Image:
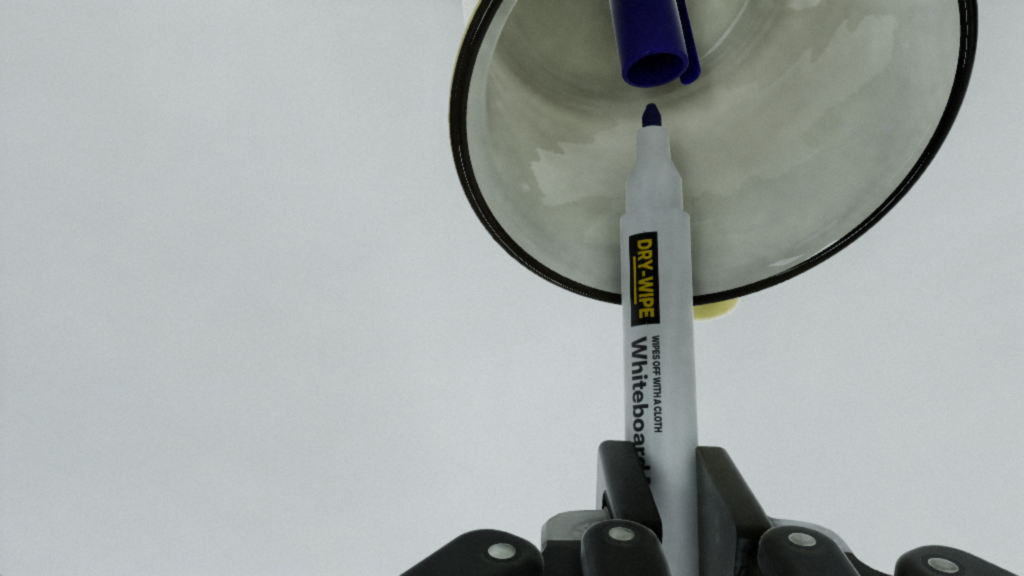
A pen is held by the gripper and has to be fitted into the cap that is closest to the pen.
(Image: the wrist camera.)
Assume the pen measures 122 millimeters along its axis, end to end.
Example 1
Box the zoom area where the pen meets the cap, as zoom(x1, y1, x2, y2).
zoom(560, 0, 790, 230)
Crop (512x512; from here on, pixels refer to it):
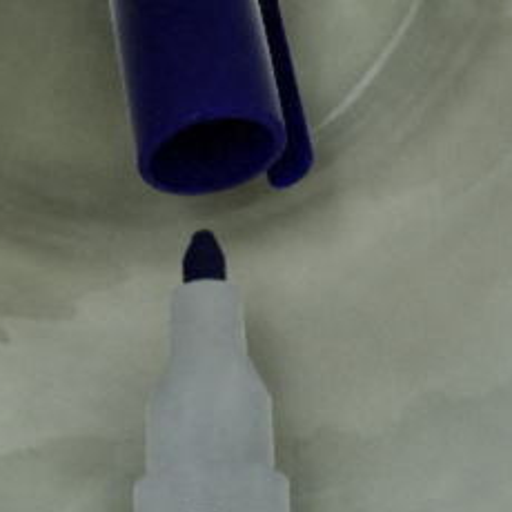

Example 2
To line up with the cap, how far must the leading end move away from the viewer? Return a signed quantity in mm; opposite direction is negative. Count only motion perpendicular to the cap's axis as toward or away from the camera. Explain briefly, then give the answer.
Leading end at (202, 230), cap at (211, 155)
Gap along the axis ≈ 8.4 mm
Pushed straight in, it lands at (190, 160)
Its miss has a component of 0.2 px away from the viewer
Scale that way ≈ 5.1 px/mm
Offset = 0.2 / 5.1 = 0.0 mm
Answer: 0.0

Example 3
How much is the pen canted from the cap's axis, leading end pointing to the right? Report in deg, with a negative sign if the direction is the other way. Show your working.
Leading end at (202, 230)
30 mm back along its center line: (211, 502)
If it were straight, that would be at (251, 496)
The difference has a component of 41.0 px to the left
At about 10.33 px/mm, that's 41.0 / 10.33 = 4.0 mm
Its tail end leans asin(4.0 / 30) = 8° that way, so its leading end points to the right
Answer: 8

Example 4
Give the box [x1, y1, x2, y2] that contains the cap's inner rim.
[149, 117, 275, 190]

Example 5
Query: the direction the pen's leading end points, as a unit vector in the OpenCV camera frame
[0.02, -0.96, 0.28]
